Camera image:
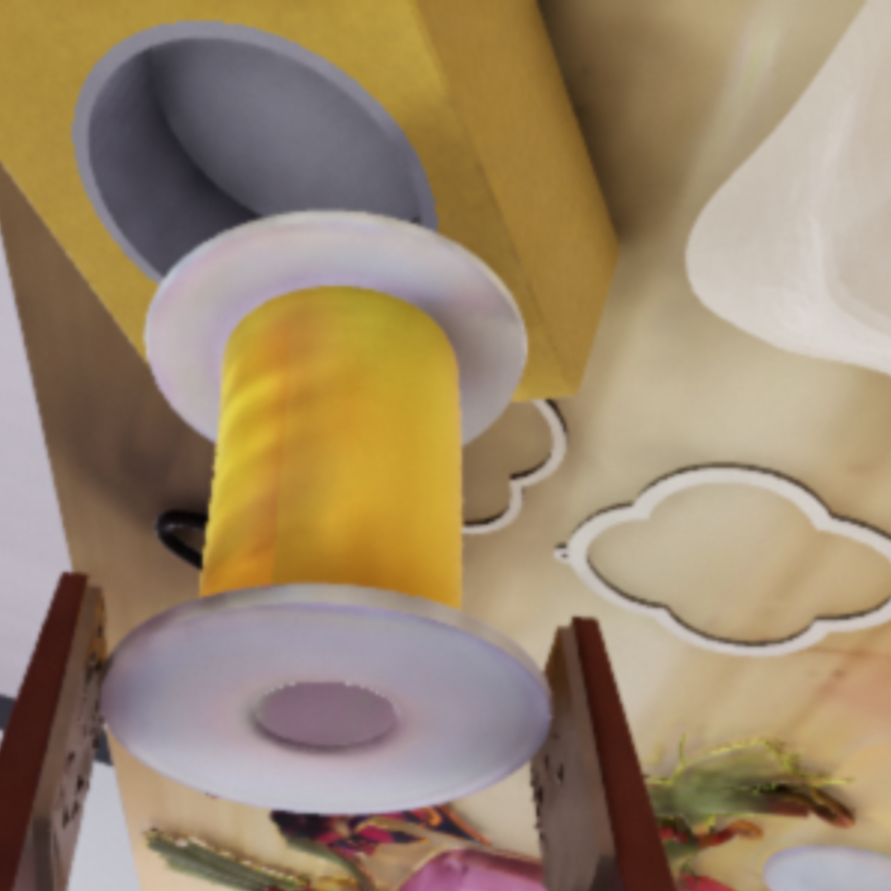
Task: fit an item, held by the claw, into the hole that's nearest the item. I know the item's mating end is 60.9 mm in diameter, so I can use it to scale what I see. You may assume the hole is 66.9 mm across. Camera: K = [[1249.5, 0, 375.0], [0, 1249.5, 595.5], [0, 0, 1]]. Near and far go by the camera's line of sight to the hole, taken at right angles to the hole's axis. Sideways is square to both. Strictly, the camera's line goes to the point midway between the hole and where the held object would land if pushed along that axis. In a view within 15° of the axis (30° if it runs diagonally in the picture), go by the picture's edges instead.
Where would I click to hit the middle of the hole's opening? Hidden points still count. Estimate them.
(252, 200)
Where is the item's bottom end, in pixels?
(336, 353)
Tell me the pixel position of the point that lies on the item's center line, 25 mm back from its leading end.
(329, 477)
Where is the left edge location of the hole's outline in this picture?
(90, 110)
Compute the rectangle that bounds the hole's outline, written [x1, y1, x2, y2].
[88, 37, 421, 331]
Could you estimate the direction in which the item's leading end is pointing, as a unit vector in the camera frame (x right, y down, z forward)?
[0.03, -0.85, 0.52]
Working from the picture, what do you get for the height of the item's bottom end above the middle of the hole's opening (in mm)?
42
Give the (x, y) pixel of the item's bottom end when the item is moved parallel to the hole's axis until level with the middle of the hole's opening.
(410, 188)
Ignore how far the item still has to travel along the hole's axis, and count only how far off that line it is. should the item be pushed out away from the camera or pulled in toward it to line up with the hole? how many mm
pushed out away from the camera, 22 mm
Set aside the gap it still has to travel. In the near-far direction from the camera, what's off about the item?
It's too near the camera.
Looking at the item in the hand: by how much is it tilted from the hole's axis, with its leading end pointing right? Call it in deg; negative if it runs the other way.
-15.3
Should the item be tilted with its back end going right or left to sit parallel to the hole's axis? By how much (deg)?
15.3 degrees left
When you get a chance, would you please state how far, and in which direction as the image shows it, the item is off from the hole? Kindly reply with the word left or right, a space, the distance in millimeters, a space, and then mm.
right 25 mm
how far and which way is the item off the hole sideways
25 mm right
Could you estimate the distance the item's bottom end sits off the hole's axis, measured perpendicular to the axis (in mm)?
33
